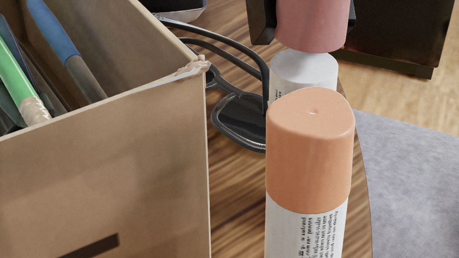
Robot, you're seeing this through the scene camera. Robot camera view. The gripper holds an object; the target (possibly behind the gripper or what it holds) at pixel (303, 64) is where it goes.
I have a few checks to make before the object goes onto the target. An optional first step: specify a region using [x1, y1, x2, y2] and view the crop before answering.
[240, 0, 390, 150]
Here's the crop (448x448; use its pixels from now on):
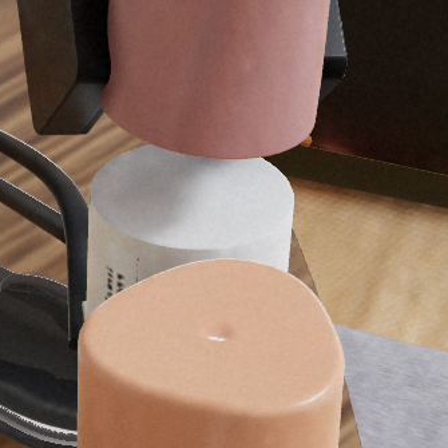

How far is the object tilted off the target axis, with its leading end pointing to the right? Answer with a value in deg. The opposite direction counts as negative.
-5

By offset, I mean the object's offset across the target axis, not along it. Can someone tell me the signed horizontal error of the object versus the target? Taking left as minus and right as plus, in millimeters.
+1.2 mm

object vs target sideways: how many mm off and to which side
1.2 mm, right

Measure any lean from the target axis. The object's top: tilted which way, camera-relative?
Away from the camera.

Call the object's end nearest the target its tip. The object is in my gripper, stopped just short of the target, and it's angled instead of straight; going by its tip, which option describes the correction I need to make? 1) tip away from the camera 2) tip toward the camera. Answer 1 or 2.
1

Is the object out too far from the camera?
No

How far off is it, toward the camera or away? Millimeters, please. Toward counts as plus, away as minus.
+2.3 mm

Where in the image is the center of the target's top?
[191, 192]

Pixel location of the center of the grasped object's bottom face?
[205, 106]

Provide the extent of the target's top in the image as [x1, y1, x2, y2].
[89, 140, 294, 249]

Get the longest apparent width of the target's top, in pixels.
205

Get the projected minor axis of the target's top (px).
109

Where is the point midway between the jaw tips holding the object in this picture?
[187, 107]

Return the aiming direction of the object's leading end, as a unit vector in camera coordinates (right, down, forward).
[-0.08, 0.82, 0.57]

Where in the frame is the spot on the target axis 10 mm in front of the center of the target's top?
[195, 126]

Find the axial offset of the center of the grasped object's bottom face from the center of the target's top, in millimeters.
14.3

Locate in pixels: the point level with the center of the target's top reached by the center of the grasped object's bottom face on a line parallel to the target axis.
[199, 202]

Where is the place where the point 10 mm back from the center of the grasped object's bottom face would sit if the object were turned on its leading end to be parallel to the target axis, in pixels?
[210, 36]
